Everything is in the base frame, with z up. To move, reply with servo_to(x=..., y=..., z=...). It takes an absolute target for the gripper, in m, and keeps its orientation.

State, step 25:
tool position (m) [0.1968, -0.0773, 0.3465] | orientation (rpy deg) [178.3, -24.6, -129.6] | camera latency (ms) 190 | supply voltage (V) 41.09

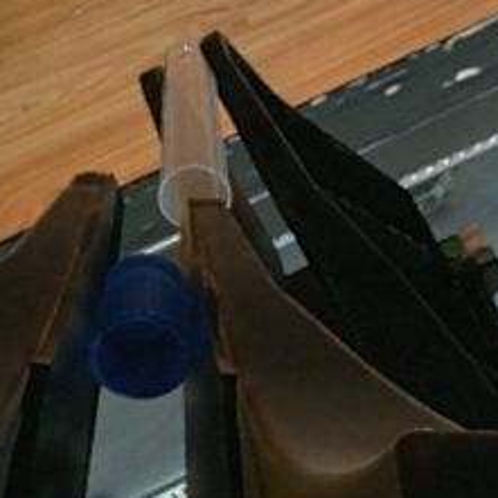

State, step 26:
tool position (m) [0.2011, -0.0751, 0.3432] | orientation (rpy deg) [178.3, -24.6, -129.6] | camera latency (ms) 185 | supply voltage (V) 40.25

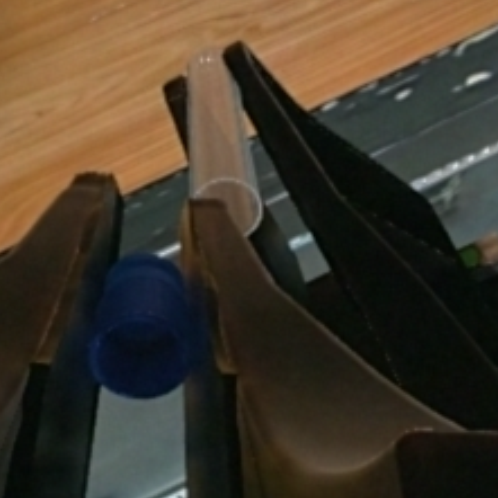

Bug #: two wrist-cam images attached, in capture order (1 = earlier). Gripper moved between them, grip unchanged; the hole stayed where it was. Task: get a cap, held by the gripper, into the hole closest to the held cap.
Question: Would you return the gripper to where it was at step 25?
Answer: servo_to(x=0.1968, y=-0.0773, z=0.3465)
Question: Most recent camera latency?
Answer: 185 ms
